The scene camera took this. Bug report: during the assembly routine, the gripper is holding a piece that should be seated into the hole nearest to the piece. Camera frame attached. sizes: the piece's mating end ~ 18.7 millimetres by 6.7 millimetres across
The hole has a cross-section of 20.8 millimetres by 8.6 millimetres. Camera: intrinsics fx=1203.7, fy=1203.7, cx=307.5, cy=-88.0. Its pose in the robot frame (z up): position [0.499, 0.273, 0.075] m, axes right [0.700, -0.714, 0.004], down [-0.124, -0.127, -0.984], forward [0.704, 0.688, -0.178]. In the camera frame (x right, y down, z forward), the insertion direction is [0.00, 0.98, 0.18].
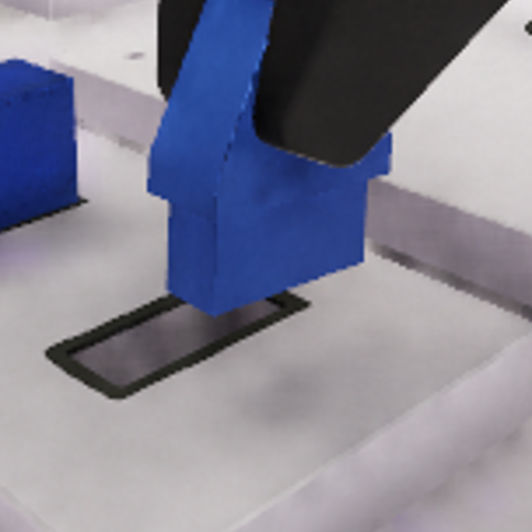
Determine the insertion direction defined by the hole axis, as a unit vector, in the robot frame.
[0.00, 0.00, -1.00]
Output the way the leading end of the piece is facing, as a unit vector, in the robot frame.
[-0.08, -0.01, -1.00]
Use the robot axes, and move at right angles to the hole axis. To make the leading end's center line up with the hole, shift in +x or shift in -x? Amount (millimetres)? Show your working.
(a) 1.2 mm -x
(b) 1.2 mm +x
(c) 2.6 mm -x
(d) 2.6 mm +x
Move right ≈ -8.1 mm, along [0.75, -0.66, 0.00]
Move away from the camera ≈ 5.2 mm, along [0.66, 0.75, 0.00]
x: -8.1 × 0.75 + 5.2 × 0.66 = -2.6 mm
=> c
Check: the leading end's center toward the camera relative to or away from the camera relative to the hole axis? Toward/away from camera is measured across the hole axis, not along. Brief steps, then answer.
Leading end at (267, 276), hole at (180, 327)
Gap along the axis ≈ 7.6 mm
Pushed straight in, it lands at (268, 353)
Its miss has a component of 29.5 px toward the camera
Scale that way ≈ 5.66 px/mm
Offset = 29.5 / 5.66 = 5.2 mm
=> Toward
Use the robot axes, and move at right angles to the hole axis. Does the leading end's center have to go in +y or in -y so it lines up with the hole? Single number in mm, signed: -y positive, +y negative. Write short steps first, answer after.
Move right ≈ -8.1 mm, along [0.75, -0.66, 0.00]
Move away from the camera ≈ 5.2 mm, along [0.66, 0.75, 0.00]
y: -8.1 × -0.66 + 5.2 × 0.75 = 9.2 mm
=> -9.2
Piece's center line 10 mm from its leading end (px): (273, 168)
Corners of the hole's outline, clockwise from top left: (62, 352), (231, 275), (290, 304), (119, 389)
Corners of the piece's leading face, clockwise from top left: (163, 291), (314, 240), (364, 262), (212, 317)
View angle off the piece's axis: 67°
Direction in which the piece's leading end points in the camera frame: [-0.05, 0.99, 0.11]
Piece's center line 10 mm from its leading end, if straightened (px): (267, 171)
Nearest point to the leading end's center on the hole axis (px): (179, 252)
